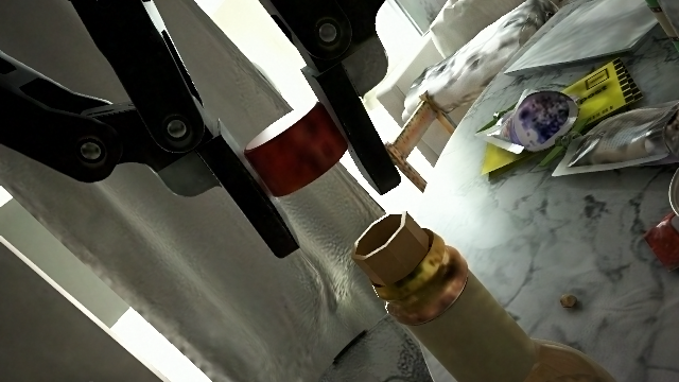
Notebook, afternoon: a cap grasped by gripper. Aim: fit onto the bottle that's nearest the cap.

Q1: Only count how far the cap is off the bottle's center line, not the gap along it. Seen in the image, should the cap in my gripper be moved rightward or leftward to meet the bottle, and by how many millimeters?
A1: Rightward, 2 mm

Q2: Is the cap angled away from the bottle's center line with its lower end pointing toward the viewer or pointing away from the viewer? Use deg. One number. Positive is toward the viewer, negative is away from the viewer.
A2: -3

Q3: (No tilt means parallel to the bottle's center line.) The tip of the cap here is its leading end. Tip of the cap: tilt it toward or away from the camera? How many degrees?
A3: Toward, 3°

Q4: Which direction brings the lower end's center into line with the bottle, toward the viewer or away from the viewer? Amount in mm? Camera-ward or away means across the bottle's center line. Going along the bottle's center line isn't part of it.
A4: toward, 3 mm

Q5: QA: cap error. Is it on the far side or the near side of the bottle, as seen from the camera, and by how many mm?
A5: Far side, 3 mm

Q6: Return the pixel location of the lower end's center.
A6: x=309, y=169

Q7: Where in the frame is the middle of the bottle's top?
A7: x=378, y=234

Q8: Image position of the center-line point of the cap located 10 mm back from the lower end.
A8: x=288, y=138

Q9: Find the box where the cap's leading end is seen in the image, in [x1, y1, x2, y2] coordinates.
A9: [271, 143, 348, 197]

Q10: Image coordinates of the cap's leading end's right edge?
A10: x=347, y=142

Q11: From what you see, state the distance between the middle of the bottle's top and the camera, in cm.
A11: 14.4 cm

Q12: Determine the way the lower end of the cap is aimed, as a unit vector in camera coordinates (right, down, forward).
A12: [0.53, 0.79, 0.30]

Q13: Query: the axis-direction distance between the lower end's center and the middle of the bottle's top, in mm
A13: 25 mm

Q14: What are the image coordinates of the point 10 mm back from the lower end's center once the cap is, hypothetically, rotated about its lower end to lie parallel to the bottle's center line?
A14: x=284, y=141

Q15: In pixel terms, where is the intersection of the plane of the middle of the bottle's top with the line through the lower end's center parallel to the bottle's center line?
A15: x=370, y=236
